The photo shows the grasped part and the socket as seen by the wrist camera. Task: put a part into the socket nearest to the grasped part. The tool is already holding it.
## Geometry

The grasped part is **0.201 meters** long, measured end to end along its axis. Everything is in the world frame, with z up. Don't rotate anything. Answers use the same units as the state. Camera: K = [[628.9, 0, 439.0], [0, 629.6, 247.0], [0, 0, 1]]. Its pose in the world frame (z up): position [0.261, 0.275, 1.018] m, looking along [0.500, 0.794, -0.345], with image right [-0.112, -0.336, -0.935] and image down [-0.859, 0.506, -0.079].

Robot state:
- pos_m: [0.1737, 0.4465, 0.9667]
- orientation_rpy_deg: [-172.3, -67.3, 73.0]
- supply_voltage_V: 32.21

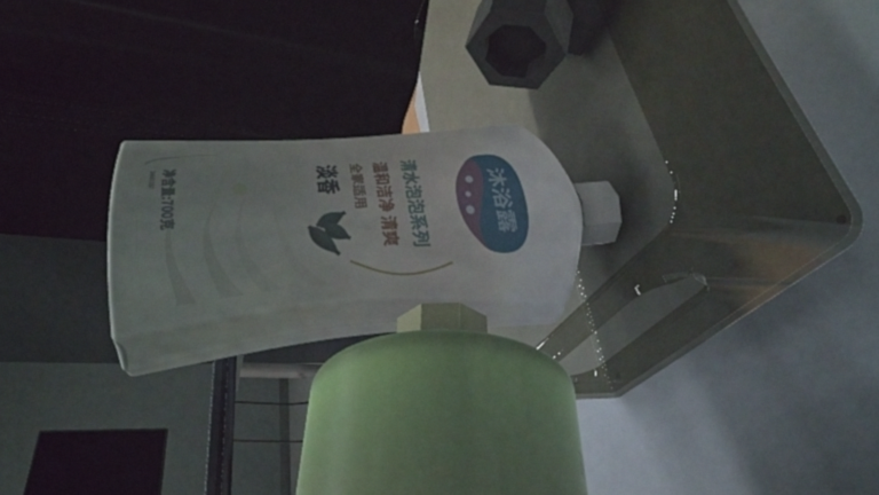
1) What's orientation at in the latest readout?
[-172.3, -67.3, 73.0]

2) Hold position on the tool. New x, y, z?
[0.1737, 0.4465, 0.9667]

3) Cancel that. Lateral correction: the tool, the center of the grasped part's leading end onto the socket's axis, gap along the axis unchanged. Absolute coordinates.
[0.1726, 0.4535, 0.9637]
